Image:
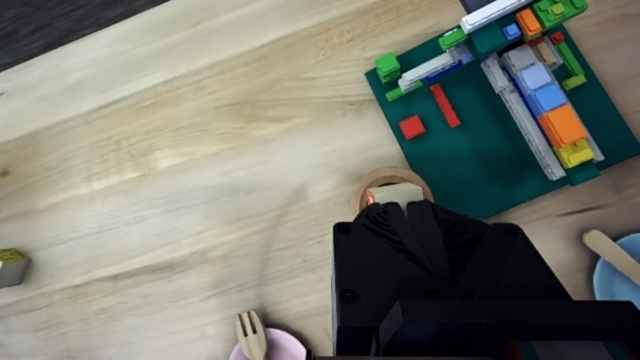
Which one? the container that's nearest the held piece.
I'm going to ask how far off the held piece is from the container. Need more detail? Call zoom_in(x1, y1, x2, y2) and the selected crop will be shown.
zoom_in(330, 150, 460, 280)
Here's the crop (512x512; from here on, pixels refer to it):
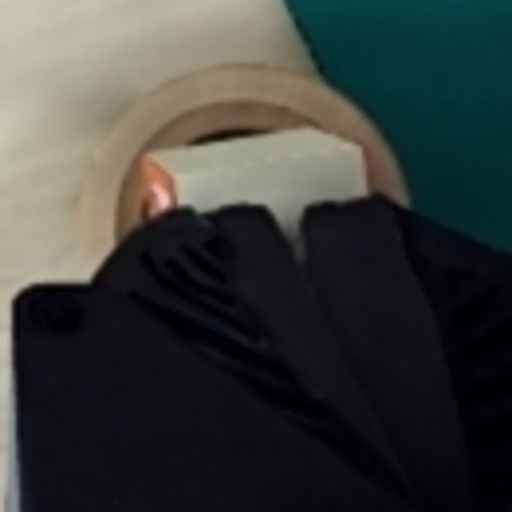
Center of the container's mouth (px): [241, 224]
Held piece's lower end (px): [240, 222]
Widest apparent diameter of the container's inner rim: 256 px
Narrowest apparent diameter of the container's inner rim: 247 px
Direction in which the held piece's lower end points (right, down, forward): [-0.01, -0.09, 1.00]
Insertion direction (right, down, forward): [0.21, 0.11, 0.97]
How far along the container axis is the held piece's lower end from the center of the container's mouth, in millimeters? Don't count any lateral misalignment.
Can't tell exactly when looking along the axis: roughly 2 to 27 mm. A look from the side would settle it.
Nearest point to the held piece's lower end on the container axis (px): [240, 222]
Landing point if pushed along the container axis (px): [240, 224]
